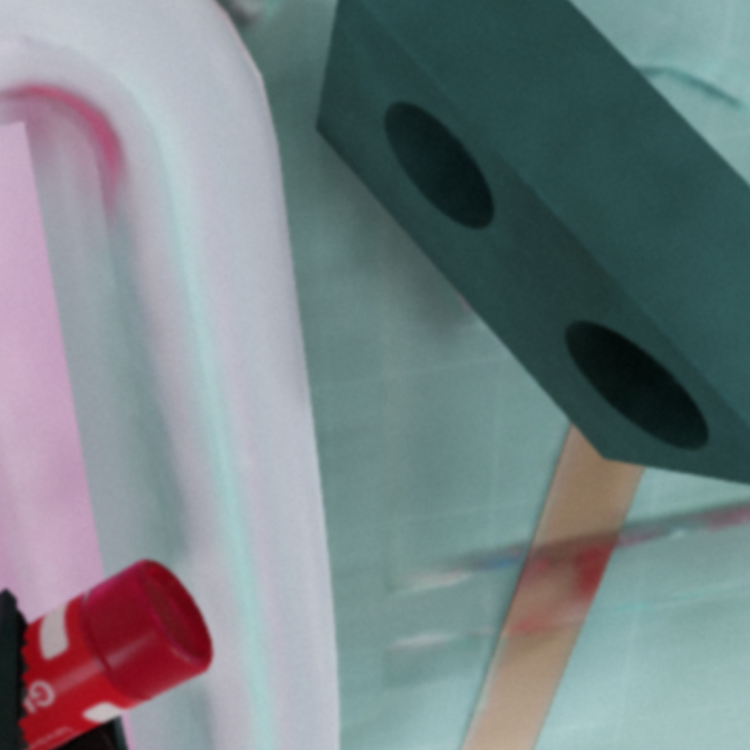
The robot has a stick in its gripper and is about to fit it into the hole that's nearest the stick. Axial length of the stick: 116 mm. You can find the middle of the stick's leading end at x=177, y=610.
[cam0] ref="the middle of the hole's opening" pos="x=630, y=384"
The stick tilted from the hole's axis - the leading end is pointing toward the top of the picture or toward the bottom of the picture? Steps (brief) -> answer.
Leading end at x=177, y=610
30 mm back along its center line: x=73, y=674
If it were straight, that would be at x=72, y=682
The difference has a component of 6.5 px toward the top of the picture
At about 4.54 px/mm, that's 6.5 / 4.54 = 1.4 mm
Its tail end leans asin(1.4 / 30) = 3° that way, so its leading end points toward the bottom of the picture
Answer: Down
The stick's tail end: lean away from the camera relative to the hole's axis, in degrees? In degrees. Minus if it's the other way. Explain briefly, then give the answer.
Leading end at x=177, y=610
30 mm back along its center line: x=73, y=674
If it were straight, that would be at x=72, y=682
The difference has a component of 3.9 px further from the camera
At about 1.86 px/mm, that's 3.9 / 1.86 = 2.1 mm
Its tail end leans asin(2.1 / 30) = 4° that way, so its leading end points nearer to the camera
Answer: +4
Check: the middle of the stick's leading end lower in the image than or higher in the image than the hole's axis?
Higher
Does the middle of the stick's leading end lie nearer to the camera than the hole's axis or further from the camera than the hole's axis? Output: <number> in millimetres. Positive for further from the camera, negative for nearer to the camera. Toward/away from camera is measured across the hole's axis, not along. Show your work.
Leading end at x=177, y=610, hole at x=630, y=384
Gap along the axis ≈ 93.5 mm
Pushed straight in, it lands at x=578, y=336
Its miss has a component of 2.0 px further from the camera
Scale that way ≈ 2.02 px/mm
Offset = 2.0 / 2.02 = 1.0 mm
Answer: +1.0
